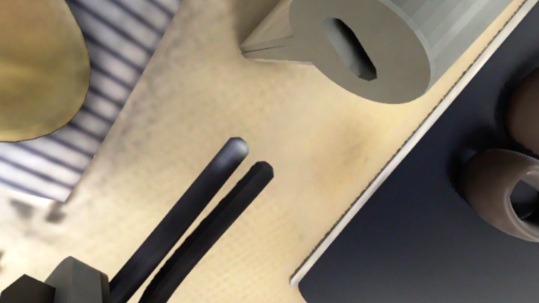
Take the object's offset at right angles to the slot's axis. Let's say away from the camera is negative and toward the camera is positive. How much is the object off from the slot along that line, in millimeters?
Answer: -2.3 mm
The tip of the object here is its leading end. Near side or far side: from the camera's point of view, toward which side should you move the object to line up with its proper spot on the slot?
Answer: Near side
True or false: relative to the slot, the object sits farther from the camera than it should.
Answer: True
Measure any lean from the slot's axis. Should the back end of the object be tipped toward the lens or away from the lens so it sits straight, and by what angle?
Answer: Away from the lens, 3.7°
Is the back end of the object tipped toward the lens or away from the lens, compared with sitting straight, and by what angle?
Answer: Toward the lens, 3.7°
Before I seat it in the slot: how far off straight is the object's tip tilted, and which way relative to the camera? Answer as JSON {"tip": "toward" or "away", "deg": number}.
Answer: {"tip": "away", "deg": 3.7}
